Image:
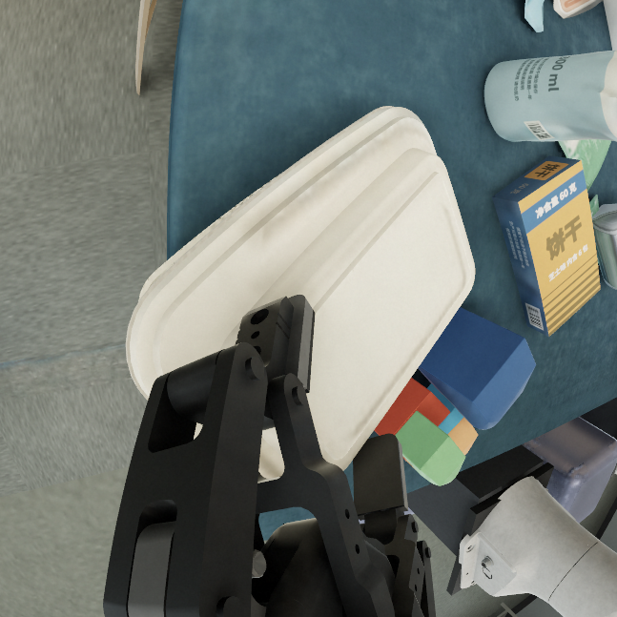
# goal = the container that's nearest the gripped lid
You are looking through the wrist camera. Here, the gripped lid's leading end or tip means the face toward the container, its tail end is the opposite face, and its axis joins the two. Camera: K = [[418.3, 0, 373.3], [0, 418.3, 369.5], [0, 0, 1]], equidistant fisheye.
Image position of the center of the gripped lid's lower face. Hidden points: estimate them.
[340, 288]
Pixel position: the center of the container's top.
[315, 269]
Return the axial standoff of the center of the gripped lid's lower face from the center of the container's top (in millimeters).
39.7 mm
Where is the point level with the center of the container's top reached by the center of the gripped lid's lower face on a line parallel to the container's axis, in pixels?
[306, 270]
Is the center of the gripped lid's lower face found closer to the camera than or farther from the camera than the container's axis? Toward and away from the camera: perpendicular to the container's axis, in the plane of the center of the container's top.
Closer
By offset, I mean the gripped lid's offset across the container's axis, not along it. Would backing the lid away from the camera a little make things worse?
No
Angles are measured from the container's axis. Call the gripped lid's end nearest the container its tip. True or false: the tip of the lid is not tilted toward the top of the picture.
True
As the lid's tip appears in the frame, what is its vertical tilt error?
Tip tilted down
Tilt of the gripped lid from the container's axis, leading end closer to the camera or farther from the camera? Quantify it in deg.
Closer, 10.8°
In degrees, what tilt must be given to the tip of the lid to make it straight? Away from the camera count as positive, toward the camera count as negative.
+10.8°
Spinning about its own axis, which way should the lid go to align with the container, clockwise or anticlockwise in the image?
It should go anticlockwise.
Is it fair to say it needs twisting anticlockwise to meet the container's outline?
Yes
